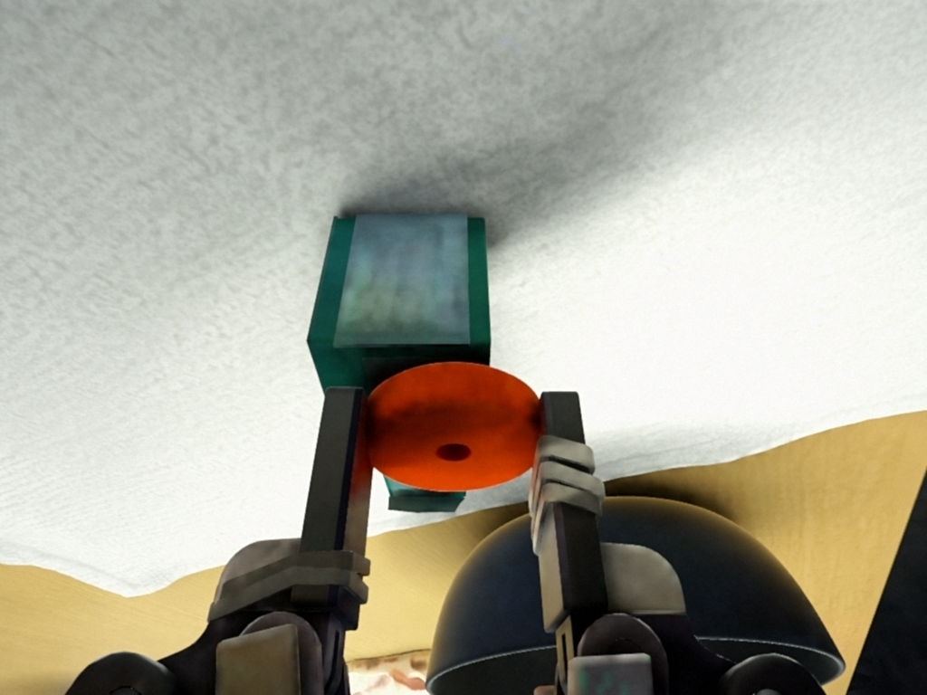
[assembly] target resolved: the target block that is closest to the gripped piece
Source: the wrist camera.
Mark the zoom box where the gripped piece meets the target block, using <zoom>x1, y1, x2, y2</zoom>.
<zoom>120, 60, 630, 570</zoom>
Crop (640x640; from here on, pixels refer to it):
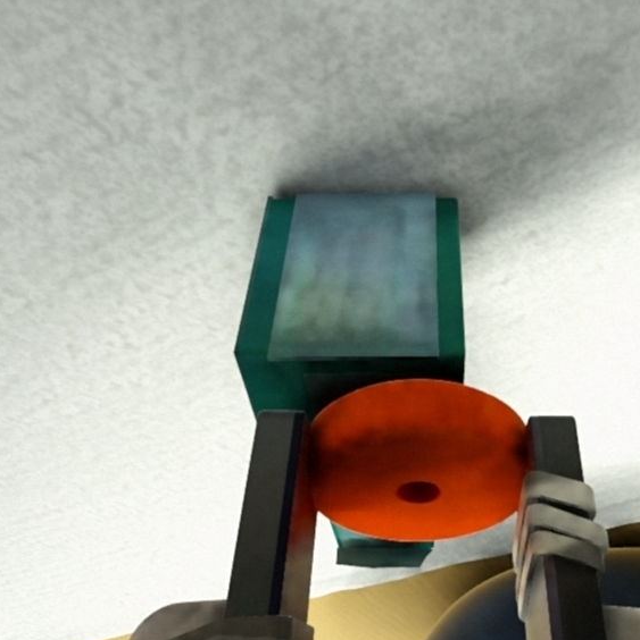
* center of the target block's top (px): [356, 407]
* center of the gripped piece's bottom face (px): [418, 442]
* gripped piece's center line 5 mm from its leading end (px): [418, 469]
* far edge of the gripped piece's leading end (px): [412, 497]
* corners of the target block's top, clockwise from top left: [233, 356], [465, 355], [460, 450], [264, 452]
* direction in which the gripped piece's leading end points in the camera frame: [-0.02, -0.77, 0.64]
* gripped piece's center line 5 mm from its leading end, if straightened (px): [418, 469]
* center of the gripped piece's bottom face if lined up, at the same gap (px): [354, 430]
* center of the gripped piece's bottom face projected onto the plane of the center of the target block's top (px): [418, 420]

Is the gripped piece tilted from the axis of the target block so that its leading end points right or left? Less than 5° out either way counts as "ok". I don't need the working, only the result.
ok

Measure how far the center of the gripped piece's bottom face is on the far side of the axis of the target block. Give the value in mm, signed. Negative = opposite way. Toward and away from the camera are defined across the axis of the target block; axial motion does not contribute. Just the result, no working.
2.9

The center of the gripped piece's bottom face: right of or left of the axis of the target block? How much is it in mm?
right, 10.3 mm

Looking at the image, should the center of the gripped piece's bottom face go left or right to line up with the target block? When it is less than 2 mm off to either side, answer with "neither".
left
